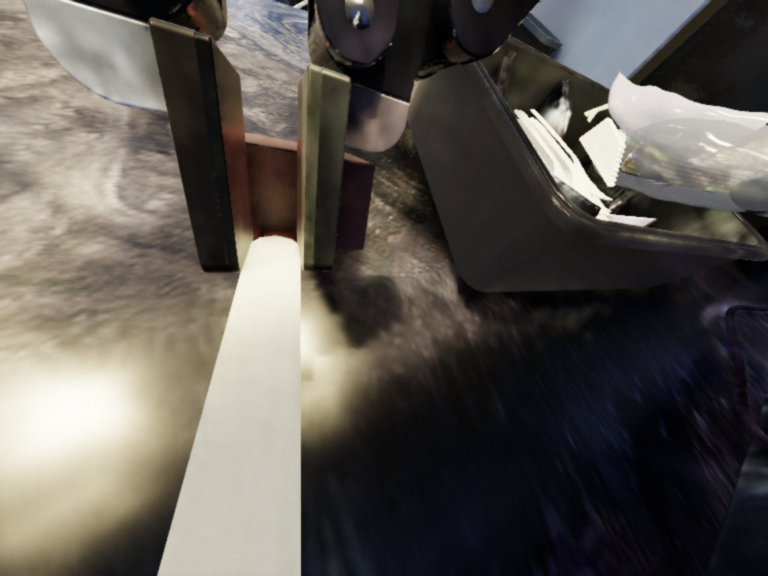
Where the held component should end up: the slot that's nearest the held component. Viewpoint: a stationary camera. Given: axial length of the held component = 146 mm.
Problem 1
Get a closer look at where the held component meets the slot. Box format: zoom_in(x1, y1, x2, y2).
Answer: zoom_in(200, 200, 340, 340)
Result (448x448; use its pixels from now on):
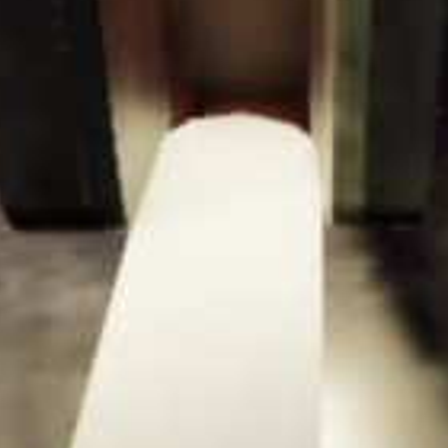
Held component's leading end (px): (241, 121)
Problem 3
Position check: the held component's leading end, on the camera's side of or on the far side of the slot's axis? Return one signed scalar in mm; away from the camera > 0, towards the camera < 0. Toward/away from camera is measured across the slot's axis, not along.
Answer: -0.6
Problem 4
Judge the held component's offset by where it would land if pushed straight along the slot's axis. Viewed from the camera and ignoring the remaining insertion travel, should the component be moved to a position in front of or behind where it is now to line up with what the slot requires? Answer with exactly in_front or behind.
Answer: behind
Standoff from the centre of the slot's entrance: 4.9 mm
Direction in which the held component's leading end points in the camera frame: [-0.34, -0.53, 0.78]
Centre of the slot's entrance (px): (265, 111)
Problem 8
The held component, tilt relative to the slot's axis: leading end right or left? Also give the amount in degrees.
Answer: Right, 0.2°
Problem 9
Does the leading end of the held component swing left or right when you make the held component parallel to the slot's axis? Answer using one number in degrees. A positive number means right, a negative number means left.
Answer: -0.2
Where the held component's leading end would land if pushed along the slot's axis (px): (242, 102)
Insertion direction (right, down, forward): [-0.34, -0.54, 0.77]
